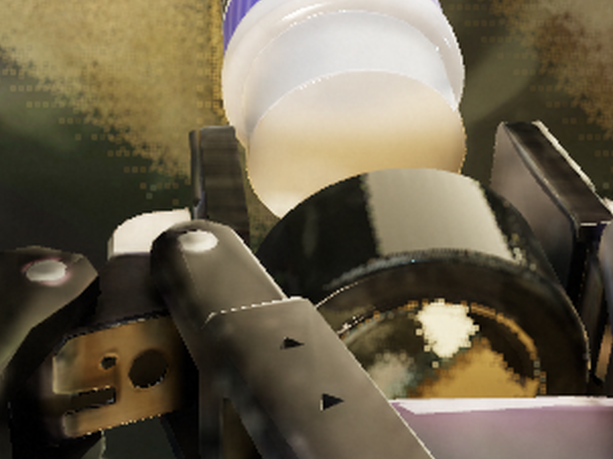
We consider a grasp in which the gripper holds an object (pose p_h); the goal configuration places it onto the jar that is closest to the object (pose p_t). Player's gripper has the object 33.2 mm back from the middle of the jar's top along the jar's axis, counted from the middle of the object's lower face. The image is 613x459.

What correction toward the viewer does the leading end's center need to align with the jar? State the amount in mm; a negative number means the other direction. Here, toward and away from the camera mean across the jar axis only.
-2
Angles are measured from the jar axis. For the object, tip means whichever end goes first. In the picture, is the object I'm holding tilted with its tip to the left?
Yes
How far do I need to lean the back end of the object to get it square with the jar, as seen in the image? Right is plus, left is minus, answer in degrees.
-3°
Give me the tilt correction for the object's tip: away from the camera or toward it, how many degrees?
Toward the camera, 11°
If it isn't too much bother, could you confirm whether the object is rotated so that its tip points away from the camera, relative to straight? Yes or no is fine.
Yes
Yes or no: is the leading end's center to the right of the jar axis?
Yes
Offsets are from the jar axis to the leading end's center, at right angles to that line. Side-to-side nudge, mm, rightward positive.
-1 mm
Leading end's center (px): [393, 296]
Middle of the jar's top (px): [356, 160]
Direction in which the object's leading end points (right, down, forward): [-0.04, -0.50, 0.86]
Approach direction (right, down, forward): [-0.03, -0.67, 0.75]
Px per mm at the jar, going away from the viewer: 4.3
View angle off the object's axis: 39°
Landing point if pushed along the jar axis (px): [362, 149]
